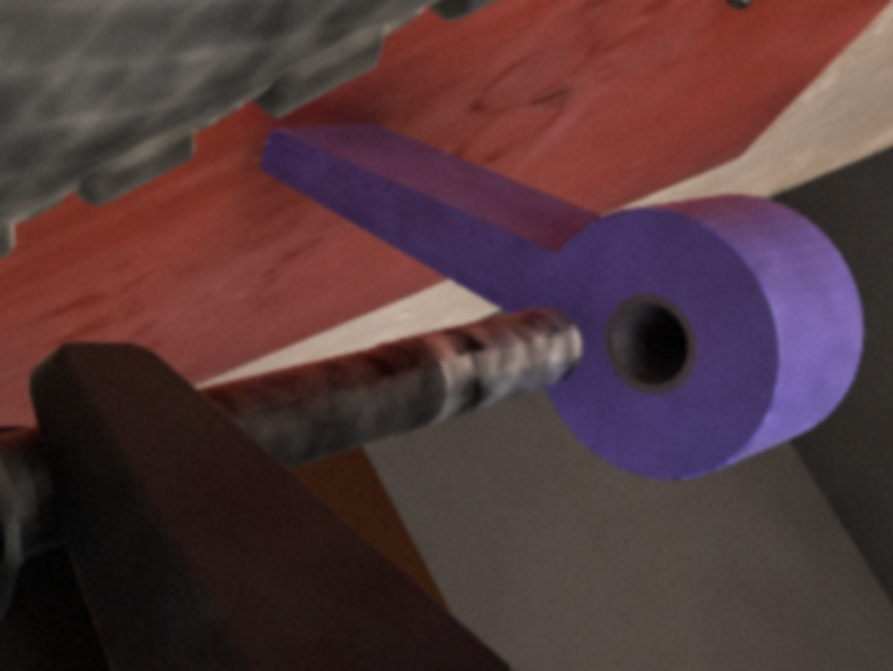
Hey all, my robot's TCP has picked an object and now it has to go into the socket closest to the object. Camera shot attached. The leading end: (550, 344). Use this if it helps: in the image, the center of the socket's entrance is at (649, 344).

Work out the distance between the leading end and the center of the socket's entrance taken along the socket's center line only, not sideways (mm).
16
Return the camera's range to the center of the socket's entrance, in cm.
21.9 cm
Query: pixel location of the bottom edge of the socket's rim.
(661, 384)
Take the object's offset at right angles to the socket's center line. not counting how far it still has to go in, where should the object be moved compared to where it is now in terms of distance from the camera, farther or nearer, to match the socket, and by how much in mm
nearer, 4 mm
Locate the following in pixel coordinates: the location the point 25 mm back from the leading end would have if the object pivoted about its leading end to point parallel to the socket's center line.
(431, 374)
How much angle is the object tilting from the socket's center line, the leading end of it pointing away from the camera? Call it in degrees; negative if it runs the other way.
8.2
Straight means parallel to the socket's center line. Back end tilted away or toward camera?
toward
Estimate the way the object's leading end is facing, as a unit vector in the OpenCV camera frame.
[0.54, -0.01, 0.84]
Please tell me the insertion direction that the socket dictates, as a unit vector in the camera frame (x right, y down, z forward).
[0.65, -0.05, 0.76]
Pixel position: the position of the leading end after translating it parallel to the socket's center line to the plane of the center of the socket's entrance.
(616, 327)
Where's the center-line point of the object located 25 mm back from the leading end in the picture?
(459, 369)
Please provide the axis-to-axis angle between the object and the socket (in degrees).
8.2
